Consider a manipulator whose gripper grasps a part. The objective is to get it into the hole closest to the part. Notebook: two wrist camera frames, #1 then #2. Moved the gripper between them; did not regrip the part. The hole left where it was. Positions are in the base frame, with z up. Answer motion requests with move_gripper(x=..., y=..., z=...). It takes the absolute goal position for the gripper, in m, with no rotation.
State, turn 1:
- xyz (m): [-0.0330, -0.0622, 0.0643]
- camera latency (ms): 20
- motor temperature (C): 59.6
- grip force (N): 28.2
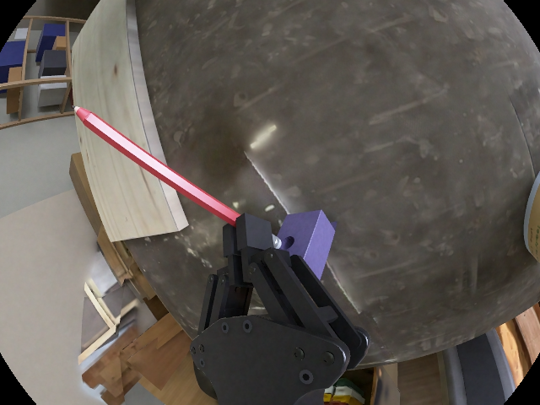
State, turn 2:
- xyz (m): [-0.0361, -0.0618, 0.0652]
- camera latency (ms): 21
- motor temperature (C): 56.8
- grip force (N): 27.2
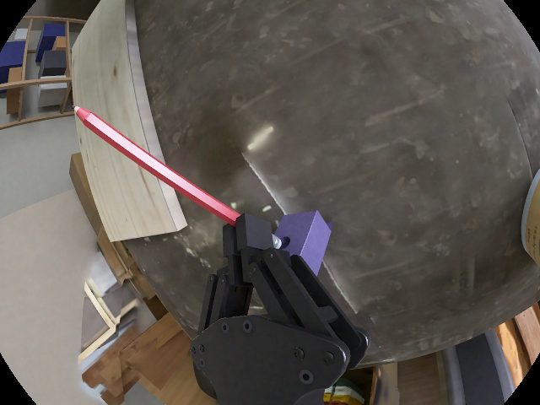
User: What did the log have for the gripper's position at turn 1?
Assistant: [-0.0330, -0.0622, 0.0643]

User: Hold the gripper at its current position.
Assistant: move_gripper(x=-0.0361, y=-0.0618, z=0.0652)
